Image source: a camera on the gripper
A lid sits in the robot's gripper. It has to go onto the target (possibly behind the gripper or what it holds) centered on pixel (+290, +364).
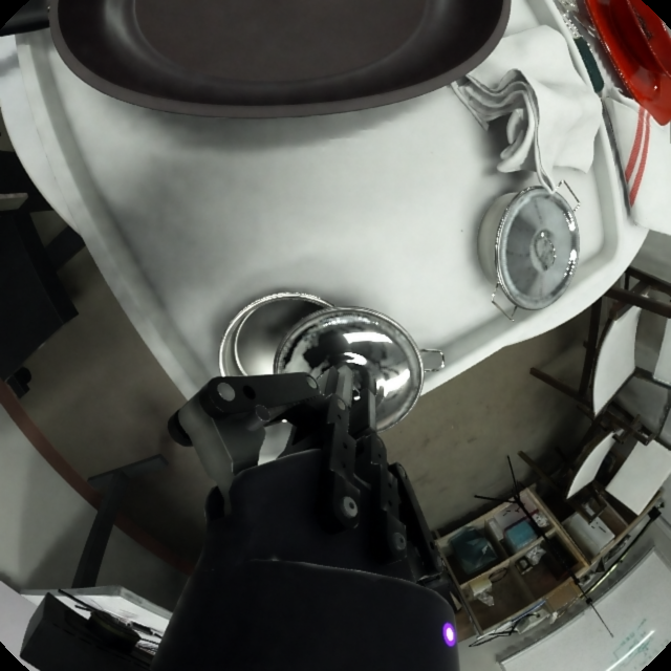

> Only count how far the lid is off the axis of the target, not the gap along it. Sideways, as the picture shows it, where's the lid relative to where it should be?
Too far right
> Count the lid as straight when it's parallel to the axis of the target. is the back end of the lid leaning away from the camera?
no
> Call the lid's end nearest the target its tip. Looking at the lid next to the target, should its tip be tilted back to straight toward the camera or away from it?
Its tip should be tilted back toward the camera.
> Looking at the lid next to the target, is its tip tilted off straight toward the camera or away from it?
Its tip is tilted off away from the camera.
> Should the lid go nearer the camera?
Yes
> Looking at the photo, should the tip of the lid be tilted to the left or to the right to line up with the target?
To the left.
